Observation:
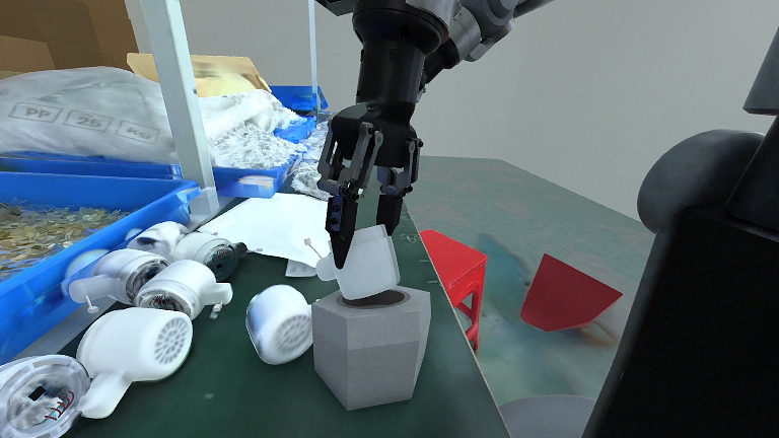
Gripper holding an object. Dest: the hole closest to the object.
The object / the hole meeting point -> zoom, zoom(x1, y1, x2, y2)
zoom(300, 210, 430, 340)
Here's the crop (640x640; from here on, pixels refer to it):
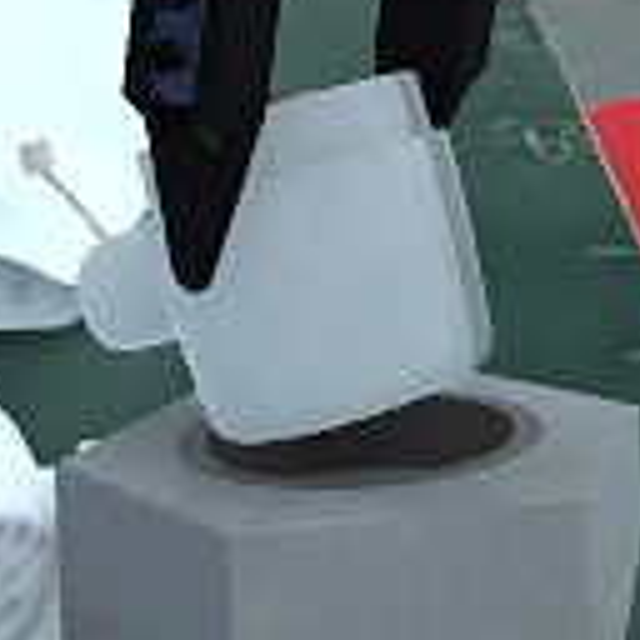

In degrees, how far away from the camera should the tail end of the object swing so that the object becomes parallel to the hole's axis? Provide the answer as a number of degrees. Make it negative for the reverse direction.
-4

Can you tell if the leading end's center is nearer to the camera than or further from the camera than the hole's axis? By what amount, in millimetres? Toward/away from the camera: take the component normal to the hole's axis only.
Hard to tell from this view: somewhere between 11 mm nearer and 3 mm further. I'd look again from closer, or from another side.

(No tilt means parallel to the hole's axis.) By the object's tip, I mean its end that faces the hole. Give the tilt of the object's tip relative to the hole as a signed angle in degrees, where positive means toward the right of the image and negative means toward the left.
+14°
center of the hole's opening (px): (361, 431)
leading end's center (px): (359, 397)
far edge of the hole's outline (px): (359, 393)
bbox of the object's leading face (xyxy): [226, 352, 490, 448]
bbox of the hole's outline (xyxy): [203, 393, 516, 480]
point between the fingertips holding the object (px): (293, 254)
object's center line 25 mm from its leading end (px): (321, 268)
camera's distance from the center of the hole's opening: 26.3 cm
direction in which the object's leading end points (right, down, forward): [0.29, 0.96, -0.07]
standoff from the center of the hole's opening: 6 mm
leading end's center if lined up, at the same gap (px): (360, 397)
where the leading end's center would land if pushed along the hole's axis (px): (360, 431)
